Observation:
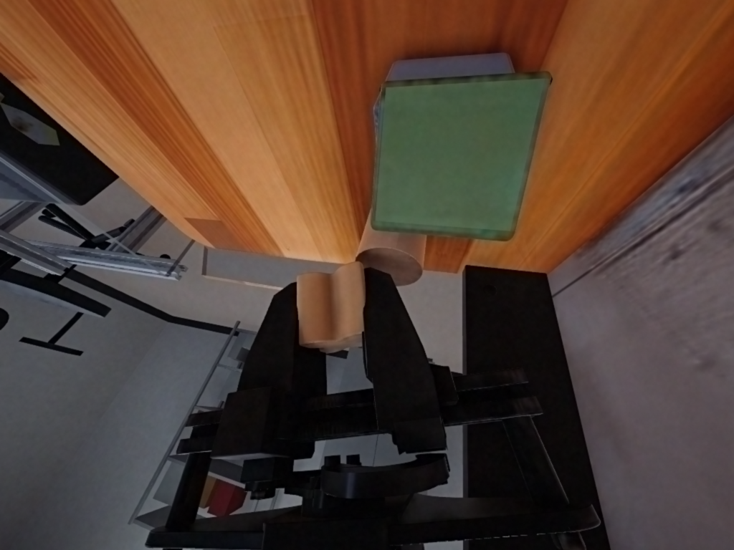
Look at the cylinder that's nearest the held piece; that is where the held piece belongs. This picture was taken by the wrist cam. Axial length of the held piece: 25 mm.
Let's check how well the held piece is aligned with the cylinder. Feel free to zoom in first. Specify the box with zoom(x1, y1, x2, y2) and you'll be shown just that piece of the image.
zoom(220, 120, 490, 390)
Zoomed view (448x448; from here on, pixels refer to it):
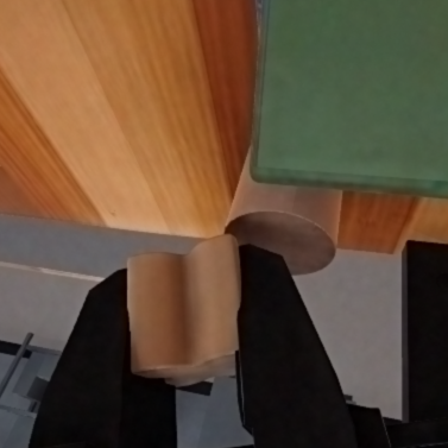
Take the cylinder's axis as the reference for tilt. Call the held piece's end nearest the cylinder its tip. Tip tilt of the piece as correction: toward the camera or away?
As correction, the tip should be tilted 2° away from the camera.
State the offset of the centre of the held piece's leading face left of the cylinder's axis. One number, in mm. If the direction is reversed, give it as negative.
18.3
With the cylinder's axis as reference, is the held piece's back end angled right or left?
Right
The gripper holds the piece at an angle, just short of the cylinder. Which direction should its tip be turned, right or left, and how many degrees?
Right, 20 degrees
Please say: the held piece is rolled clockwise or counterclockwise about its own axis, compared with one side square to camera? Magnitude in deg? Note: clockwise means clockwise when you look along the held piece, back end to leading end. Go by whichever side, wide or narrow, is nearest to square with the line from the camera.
18 deg counterclockwise
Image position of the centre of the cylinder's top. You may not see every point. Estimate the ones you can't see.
(278, 247)
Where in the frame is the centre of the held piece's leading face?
(196, 266)
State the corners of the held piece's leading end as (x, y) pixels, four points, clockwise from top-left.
(124, 255), (232, 230), (256, 275), (169, 293)
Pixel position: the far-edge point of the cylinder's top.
(267, 273)
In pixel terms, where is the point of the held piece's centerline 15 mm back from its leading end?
(201, 326)
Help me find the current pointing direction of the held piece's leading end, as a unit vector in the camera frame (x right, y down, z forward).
[-0.12, -0.88, 0.45]
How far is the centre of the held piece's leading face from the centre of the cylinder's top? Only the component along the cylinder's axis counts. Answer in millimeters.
10.7 mm
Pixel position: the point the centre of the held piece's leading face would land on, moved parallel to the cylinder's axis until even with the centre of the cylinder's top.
(208, 231)
